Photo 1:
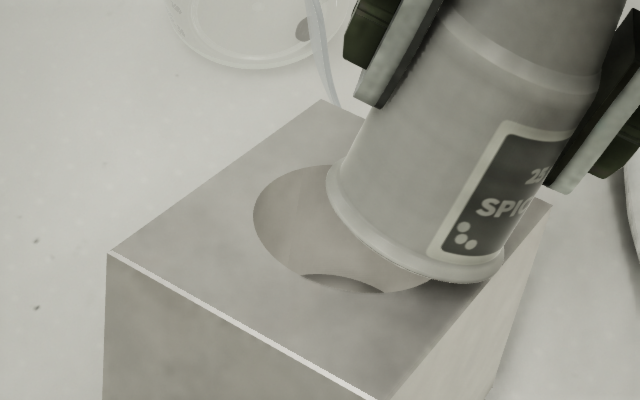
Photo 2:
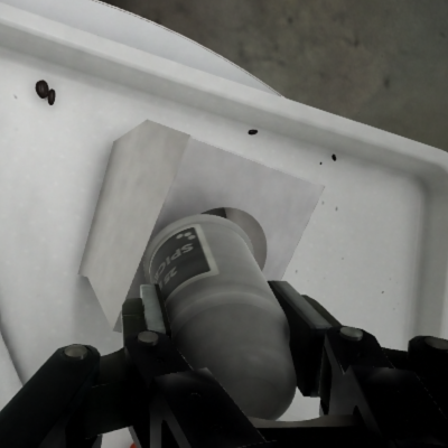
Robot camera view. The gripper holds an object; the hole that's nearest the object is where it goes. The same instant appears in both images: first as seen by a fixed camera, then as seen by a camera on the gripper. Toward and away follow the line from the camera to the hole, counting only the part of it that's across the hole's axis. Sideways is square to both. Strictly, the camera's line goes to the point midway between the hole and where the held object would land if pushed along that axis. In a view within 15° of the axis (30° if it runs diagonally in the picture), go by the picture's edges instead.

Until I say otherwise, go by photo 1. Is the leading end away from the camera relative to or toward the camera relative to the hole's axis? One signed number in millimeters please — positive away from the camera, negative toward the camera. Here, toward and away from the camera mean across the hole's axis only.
-4.5
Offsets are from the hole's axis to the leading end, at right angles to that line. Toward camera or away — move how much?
4.5 mm away from the camera.
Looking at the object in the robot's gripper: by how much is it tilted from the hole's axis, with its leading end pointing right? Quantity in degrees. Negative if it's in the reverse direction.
-14
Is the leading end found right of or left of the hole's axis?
right
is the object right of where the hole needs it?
yes
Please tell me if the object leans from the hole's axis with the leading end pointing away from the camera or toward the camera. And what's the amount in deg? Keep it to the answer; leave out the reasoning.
toward, 6 degrees
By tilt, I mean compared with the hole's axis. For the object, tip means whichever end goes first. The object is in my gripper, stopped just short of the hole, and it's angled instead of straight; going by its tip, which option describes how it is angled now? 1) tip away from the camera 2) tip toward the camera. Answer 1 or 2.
2
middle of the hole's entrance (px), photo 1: (354, 224)
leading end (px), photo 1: (412, 222)
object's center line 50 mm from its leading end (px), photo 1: (517, 38)
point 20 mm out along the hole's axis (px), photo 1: (368, 155)
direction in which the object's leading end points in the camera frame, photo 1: [-0.39, 0.77, 0.50]
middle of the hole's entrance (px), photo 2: (217, 260)
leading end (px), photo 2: (197, 261)
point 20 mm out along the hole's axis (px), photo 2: (241, 280)
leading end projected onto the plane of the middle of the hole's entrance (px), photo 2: (190, 254)
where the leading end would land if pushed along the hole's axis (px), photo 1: (405, 247)
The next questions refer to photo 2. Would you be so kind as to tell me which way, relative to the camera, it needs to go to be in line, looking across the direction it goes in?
Away from the camera
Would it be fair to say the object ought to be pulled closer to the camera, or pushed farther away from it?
pushed
